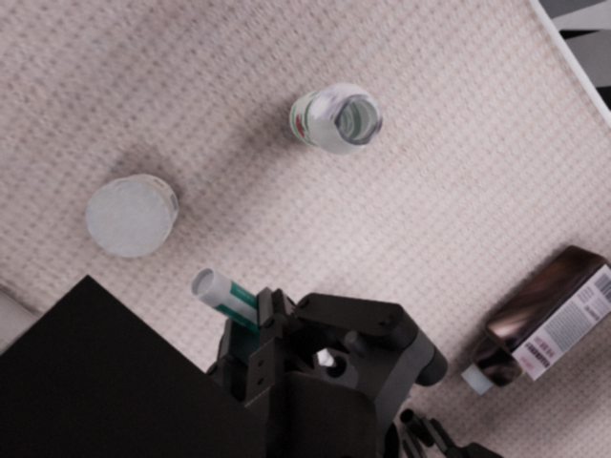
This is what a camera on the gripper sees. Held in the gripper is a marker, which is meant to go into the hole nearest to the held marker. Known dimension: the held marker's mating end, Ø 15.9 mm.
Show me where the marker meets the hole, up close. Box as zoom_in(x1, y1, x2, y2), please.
zoom_in(300, 340, 400, 440)
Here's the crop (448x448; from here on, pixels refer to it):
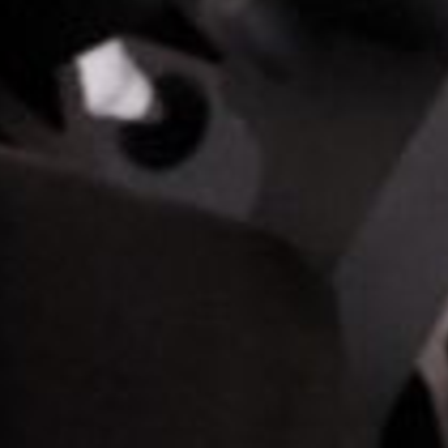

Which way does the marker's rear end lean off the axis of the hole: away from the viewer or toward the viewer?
Away

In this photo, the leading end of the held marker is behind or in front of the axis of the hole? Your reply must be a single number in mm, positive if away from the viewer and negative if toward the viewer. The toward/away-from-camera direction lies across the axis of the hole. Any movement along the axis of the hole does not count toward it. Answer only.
-0.7

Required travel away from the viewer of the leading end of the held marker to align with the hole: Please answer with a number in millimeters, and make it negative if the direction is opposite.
0.7

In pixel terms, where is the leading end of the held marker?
(157, 113)

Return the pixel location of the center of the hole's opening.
(160, 115)

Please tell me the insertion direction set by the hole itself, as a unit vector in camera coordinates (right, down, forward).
[0.49, 0.54, 0.69]

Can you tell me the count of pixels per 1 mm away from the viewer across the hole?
5.8

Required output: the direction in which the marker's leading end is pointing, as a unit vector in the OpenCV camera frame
[0.53, 0.54, 0.65]

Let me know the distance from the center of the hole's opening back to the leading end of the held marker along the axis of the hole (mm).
2.2 mm

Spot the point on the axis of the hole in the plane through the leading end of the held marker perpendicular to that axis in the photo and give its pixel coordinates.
(154, 111)

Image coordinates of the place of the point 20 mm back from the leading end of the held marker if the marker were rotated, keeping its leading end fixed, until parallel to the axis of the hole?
(98, 73)

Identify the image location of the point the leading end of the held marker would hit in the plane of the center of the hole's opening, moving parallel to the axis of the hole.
(163, 117)
